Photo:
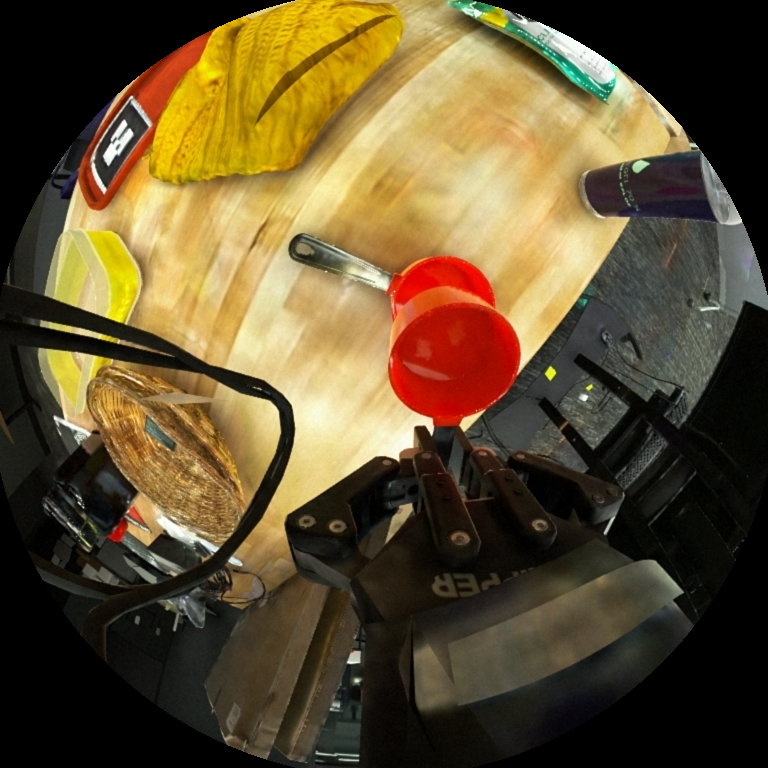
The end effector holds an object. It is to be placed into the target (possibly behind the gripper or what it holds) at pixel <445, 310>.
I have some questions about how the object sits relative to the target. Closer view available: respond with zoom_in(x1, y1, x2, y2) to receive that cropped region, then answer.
zoom_in(340, 230, 530, 420)
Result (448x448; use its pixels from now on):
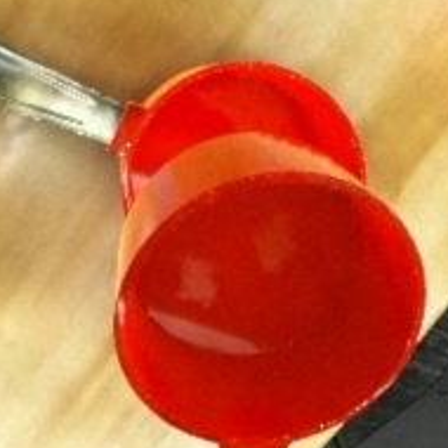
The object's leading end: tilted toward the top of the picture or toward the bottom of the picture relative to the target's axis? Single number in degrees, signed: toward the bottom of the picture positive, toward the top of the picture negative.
-9
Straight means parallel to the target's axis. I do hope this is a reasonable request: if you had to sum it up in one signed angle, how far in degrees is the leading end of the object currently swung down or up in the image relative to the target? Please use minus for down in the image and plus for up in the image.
+9°
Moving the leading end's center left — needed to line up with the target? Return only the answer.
no
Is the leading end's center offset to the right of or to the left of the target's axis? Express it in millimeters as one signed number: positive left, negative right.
8
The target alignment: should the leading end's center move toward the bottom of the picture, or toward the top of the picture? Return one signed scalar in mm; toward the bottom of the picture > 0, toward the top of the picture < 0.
-9
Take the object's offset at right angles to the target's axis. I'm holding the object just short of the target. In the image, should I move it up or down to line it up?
up
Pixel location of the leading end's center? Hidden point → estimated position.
(247, 254)
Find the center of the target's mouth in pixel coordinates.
(249, 188)
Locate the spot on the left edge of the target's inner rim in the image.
(127, 185)
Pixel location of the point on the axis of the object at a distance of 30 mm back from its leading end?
(276, 322)
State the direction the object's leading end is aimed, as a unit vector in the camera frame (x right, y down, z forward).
[0.00, -0.58, 0.82]
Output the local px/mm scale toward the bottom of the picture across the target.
3.4
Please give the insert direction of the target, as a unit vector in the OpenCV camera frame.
[0.00, -0.45, 0.89]
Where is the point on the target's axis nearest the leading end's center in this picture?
(283, 219)
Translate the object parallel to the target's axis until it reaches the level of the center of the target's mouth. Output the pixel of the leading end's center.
(219, 216)
